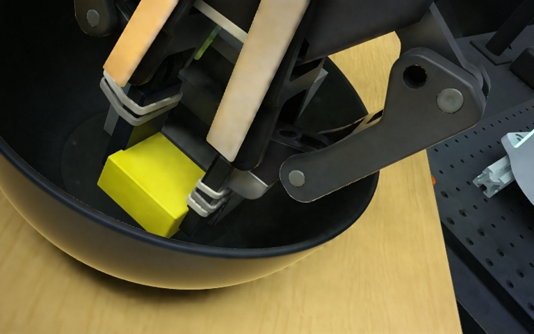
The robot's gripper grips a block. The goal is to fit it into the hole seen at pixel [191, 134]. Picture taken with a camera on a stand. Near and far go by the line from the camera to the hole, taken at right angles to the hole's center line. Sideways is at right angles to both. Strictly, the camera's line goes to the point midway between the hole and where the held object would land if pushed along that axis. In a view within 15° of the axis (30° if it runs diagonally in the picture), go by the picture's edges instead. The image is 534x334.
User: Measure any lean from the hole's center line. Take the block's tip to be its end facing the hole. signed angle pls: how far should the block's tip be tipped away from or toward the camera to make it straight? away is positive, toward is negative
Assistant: -5°
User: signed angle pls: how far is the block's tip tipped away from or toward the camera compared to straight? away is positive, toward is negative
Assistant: +5°
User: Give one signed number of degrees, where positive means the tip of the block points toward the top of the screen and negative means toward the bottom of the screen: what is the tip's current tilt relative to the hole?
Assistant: -2
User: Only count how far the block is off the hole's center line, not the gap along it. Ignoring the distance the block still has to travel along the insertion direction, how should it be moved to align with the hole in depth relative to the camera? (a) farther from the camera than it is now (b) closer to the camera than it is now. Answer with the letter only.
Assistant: a
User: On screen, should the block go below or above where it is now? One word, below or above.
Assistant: above
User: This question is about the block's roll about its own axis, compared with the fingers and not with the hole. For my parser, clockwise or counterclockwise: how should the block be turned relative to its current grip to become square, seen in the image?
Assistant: counterclockwise
